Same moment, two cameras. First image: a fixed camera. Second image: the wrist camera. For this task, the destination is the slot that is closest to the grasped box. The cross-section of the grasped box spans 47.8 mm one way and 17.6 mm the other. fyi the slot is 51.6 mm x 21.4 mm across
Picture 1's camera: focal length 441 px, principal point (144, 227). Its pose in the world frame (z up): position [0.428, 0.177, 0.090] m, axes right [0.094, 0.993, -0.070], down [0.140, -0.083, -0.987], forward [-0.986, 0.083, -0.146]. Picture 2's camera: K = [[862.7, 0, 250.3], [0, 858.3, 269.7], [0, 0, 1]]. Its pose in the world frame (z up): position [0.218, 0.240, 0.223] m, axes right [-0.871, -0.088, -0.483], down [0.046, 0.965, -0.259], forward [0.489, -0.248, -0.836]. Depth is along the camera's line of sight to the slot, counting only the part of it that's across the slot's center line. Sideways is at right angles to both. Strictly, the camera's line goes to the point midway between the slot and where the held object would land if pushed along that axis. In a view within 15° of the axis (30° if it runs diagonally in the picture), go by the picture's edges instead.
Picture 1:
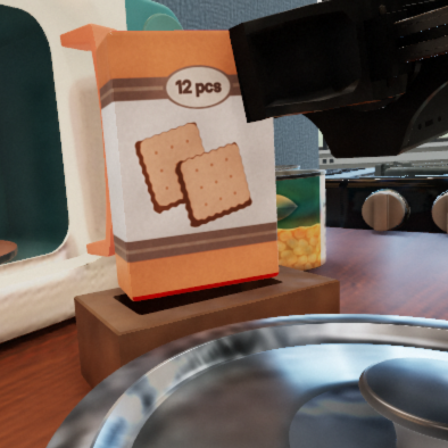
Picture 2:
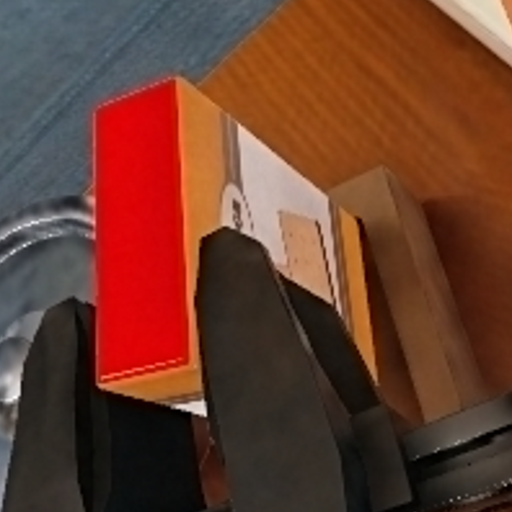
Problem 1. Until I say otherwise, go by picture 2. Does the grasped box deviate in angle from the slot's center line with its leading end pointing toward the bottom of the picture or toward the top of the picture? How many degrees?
down, 0.6°

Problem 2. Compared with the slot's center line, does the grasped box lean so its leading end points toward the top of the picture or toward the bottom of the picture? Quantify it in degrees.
down, 0.6°

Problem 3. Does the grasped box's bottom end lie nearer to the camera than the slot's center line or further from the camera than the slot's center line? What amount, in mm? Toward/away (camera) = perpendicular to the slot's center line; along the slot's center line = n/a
further, 2.1 mm

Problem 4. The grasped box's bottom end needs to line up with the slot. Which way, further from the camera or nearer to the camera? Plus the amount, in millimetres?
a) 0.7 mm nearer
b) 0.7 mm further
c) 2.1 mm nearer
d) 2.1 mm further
c

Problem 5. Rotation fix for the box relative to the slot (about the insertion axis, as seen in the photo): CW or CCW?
CCW

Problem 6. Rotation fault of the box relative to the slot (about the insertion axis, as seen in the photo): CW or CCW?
CW

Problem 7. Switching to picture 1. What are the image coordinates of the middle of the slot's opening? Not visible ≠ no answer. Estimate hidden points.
(199, 289)

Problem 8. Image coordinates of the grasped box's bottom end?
(198, 282)

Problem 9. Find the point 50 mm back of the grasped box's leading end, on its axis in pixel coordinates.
(187, 119)

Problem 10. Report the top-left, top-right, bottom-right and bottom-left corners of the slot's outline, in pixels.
(111, 296), (243, 269), (285, 282), (140, 315)

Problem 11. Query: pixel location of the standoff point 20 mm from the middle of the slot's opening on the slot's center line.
(195, 227)

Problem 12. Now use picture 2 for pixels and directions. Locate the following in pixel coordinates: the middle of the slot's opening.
(348, 334)

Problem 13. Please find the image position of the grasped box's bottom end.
(335, 329)

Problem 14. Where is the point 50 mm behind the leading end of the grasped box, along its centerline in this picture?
(216, 266)

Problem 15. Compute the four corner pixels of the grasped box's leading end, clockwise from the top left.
(290, 239), (359, 220), (386, 431), (309, 443)

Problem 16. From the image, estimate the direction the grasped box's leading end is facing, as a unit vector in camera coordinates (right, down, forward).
[0.49, 0.27, 0.83]

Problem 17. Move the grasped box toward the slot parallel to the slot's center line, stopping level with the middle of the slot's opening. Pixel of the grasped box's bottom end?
(340, 331)

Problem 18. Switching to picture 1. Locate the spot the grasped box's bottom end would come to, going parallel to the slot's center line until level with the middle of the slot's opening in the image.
(198, 291)
